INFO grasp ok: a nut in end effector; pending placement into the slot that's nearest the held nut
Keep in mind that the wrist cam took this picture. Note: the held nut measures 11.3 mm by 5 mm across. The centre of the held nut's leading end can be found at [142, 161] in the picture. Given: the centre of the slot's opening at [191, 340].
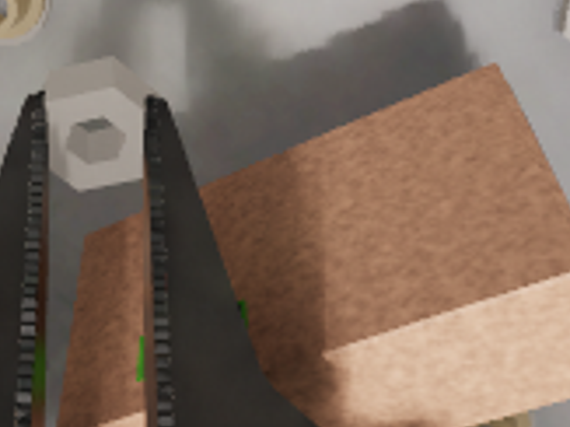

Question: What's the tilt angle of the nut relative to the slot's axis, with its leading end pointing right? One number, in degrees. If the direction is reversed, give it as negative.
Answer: 14

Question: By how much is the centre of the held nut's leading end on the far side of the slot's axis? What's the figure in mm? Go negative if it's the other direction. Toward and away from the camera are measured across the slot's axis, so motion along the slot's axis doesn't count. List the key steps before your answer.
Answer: Leading end at [142, 161], slot at [191, 340]
Gap along the axis ≈ 23.3 mm
Pushed straight in, it lands at [254, 315]
Its miss has a component of 18.4 px to the near side
Scale that way ≈ 6.08 px/mm
Offset = 18.4 / 6.08 = 3.0 mm
So: -3.0

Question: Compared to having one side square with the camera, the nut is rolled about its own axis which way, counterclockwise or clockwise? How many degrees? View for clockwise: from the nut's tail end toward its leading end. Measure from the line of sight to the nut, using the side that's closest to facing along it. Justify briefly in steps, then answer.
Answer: Across its leading end, its midline runs from [123, 175] to [162, 146]
Square to the camera, that would run from [126, 182] to [158, 140]
So it's rolled about 29° clockwise
So: Clockwise, 29 degrees

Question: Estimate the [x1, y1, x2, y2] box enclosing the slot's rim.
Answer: [141, 302, 242, 378]

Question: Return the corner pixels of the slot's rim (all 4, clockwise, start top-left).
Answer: [144, 337], [240, 302], [242, 343], [141, 378]

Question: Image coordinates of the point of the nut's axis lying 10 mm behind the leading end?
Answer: [69, 104]

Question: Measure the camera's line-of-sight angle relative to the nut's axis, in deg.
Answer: 61 degrees

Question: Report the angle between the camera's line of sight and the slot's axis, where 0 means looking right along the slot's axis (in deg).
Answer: 51 degrees

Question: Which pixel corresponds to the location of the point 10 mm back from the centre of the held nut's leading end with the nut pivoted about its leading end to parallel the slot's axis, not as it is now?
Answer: [88, 86]

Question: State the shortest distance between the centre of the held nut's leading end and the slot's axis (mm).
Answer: 7.8 mm

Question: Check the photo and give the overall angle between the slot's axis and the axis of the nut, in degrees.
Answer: 14 degrees
